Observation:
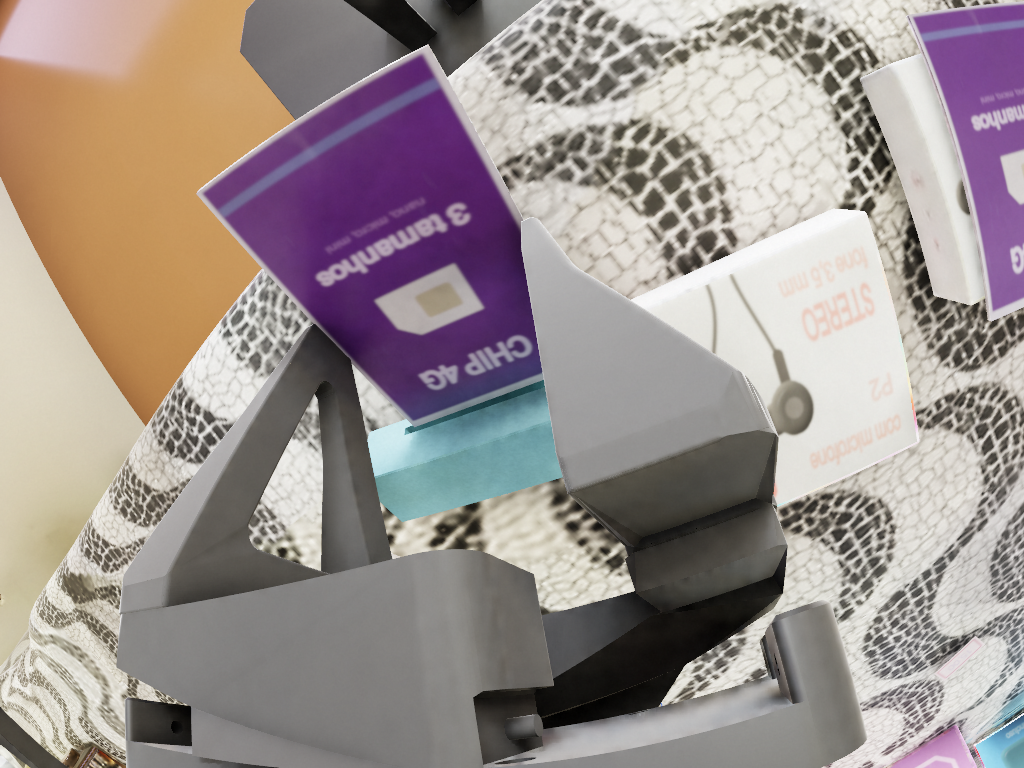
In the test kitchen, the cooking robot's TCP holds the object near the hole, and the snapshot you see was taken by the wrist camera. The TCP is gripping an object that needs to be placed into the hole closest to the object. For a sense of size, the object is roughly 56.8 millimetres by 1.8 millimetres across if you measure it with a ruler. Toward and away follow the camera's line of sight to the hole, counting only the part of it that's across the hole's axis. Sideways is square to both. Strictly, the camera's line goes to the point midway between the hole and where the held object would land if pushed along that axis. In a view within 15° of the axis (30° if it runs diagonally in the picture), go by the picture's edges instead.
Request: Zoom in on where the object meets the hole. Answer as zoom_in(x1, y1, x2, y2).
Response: zoom_in(90, 0, 660, 570)
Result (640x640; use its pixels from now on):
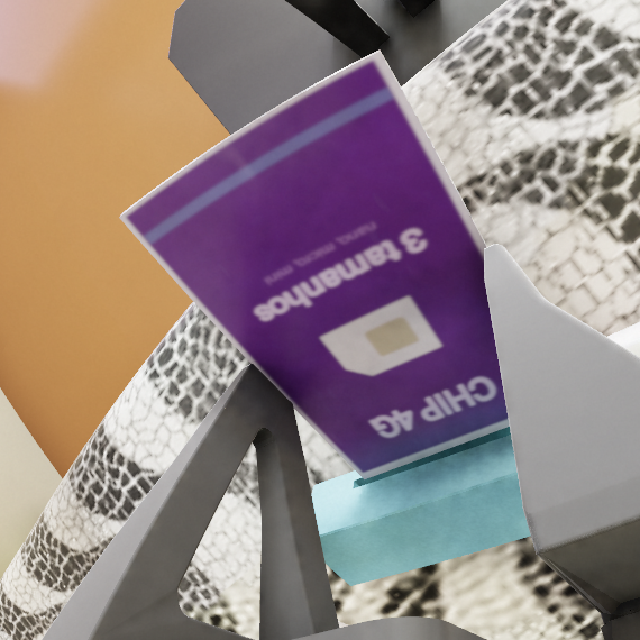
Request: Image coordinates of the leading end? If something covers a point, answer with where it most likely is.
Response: [459, 441]
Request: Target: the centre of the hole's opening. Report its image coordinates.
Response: [447, 452]
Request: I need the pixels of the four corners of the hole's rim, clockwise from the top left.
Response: [353, 480], [551, 411], [553, 419], [352, 489]
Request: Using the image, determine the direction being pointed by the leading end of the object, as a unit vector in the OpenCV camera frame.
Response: [0.41, 0.58, 0.71]
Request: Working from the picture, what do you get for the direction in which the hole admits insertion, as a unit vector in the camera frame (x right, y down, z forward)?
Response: [0.41, 0.66, 0.63]
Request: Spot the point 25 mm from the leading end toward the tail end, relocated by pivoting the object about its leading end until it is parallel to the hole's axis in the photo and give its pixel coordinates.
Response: [413, 371]
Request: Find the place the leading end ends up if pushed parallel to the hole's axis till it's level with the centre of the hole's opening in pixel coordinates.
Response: [464, 448]
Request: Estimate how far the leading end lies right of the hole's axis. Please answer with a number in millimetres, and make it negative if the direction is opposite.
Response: 4.1
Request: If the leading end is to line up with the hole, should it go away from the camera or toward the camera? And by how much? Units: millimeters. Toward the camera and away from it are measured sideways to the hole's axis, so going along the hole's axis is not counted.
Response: away, 2.6 mm
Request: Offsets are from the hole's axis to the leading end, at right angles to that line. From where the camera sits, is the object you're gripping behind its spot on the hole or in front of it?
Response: In front
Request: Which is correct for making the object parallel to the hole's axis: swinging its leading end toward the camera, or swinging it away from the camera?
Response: toward
